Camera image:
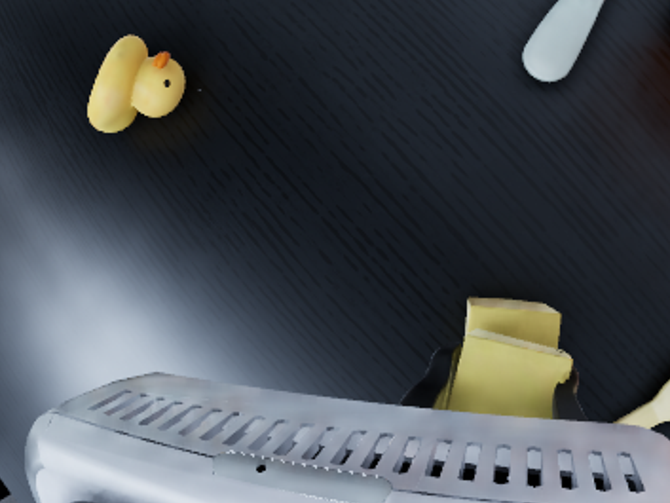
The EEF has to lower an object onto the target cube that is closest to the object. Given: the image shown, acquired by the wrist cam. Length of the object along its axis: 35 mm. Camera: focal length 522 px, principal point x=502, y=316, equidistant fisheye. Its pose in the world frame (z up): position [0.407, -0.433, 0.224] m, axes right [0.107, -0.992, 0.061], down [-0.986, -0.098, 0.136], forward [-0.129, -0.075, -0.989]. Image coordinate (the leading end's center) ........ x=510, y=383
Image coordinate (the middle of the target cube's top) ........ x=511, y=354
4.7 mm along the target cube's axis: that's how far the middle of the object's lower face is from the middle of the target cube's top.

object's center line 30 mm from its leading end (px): x=508, y=398
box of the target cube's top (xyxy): [461, 304, 562, 402]
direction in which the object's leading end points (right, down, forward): [0.03, -0.03, 1.00]
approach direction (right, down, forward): [-0.06, -0.14, 0.99]
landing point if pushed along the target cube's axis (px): x=509, y=380
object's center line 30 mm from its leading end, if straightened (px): x=517, y=408

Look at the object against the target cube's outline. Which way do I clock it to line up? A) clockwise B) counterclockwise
B

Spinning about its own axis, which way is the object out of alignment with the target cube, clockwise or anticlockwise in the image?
It's out clockwise.

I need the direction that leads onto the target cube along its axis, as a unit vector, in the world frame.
[0.00, 0.00, -1.00]

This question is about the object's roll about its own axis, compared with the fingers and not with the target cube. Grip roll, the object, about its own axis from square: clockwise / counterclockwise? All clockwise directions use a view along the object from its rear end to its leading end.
clockwise

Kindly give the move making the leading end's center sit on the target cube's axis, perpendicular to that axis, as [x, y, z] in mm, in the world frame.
[9.7, 0.2, 0.0]

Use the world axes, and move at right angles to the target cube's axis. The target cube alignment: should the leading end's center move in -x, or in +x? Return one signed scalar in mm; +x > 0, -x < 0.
10

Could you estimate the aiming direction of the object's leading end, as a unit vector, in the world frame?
[-0.09, -0.10, -0.99]

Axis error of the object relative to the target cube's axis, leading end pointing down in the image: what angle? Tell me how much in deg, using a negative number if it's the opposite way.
6

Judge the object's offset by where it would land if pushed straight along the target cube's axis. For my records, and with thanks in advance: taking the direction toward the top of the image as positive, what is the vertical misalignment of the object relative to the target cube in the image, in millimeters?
-10 mm

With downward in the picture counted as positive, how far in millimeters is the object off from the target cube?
+10 mm

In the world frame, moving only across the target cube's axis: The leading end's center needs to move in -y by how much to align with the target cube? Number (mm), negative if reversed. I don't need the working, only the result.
0
